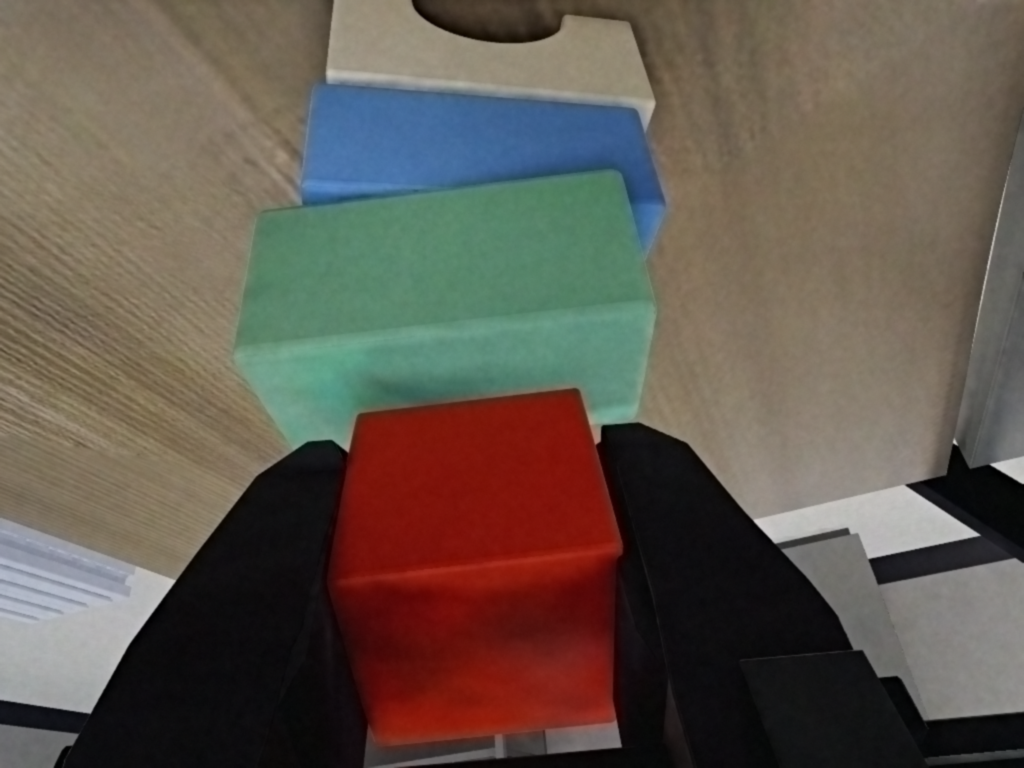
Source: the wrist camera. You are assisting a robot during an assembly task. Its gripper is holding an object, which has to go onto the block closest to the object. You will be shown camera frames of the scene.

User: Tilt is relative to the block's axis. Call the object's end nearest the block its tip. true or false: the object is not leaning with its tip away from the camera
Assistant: false
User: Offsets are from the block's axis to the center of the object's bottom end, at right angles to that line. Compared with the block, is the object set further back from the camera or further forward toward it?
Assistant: Further back
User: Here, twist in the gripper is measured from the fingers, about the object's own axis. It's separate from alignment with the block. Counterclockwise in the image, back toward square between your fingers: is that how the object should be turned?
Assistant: No
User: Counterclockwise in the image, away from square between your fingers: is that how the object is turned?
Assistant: Yes
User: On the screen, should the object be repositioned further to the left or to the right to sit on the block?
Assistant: It should be repositioned further to the left.
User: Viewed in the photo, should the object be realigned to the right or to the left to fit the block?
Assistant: Left
